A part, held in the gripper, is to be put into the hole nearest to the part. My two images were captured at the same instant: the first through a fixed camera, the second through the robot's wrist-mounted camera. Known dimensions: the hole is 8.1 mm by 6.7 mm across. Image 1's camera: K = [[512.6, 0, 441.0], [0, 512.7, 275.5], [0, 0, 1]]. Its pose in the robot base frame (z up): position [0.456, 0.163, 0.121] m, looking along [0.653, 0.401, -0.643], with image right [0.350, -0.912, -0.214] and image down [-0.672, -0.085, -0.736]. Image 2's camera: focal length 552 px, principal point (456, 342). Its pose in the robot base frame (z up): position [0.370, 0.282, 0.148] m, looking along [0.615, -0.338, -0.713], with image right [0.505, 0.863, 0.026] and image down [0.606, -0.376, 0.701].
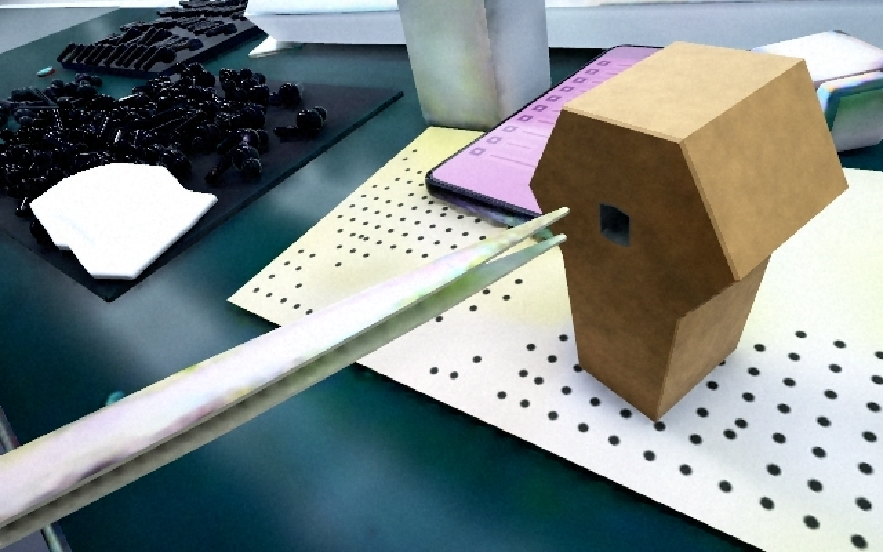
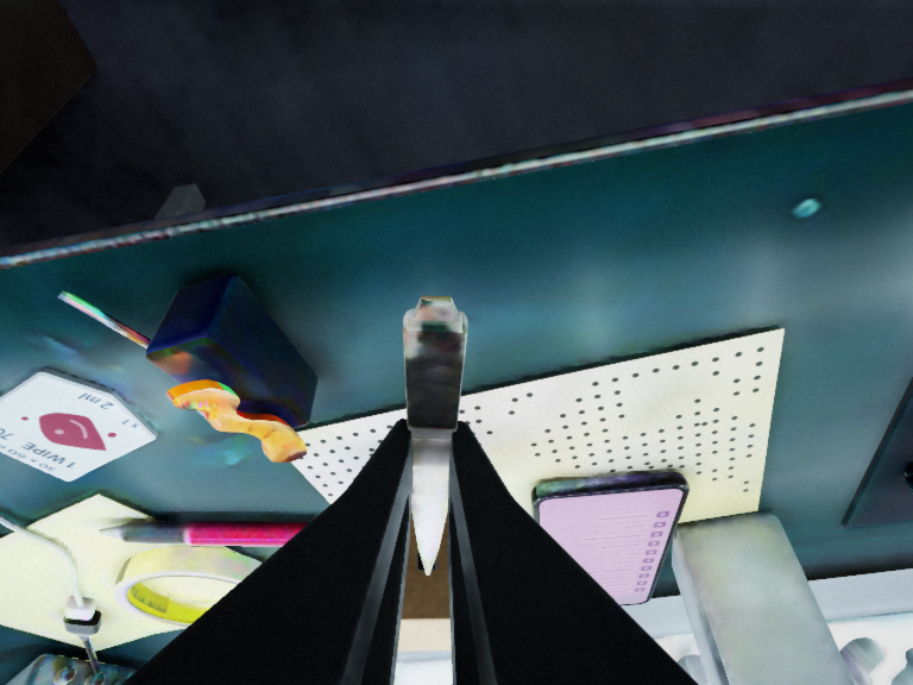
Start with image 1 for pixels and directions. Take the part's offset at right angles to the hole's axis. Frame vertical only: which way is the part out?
Toward the top

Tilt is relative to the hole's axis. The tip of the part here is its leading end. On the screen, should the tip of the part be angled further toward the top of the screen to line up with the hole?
Yes

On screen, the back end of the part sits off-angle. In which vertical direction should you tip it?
Down

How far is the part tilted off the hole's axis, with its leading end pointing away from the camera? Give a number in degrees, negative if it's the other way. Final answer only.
7

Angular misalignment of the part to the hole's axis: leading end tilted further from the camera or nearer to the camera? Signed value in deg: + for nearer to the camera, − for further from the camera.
-7

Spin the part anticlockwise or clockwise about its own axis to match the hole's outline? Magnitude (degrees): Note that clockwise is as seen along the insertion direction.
anticlockwise, 2°

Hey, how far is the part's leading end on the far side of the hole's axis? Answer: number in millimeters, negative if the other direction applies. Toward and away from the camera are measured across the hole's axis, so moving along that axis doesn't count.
-5.5

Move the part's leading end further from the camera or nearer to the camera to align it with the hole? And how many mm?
further, 5.5 mm

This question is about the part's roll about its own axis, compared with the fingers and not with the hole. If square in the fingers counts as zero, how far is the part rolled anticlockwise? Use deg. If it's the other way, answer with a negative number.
0
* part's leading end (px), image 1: (565, 223)
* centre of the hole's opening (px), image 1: (614, 224)
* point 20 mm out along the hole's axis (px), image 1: (537, 278)
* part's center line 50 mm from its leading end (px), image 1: (299, 353)
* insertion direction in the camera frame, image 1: [0.80, -0.51, 0.32]
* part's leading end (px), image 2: (428, 565)
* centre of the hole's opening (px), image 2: (427, 559)
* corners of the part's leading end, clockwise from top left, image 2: (426, 556), (430, 556), (430, 575), (425, 575)
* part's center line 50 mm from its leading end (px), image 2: (430, 517)
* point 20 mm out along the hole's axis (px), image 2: (428, 534)
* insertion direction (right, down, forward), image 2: [-0.06, 0.71, 0.70]
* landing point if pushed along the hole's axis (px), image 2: (427, 580)
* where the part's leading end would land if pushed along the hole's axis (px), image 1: (613, 191)
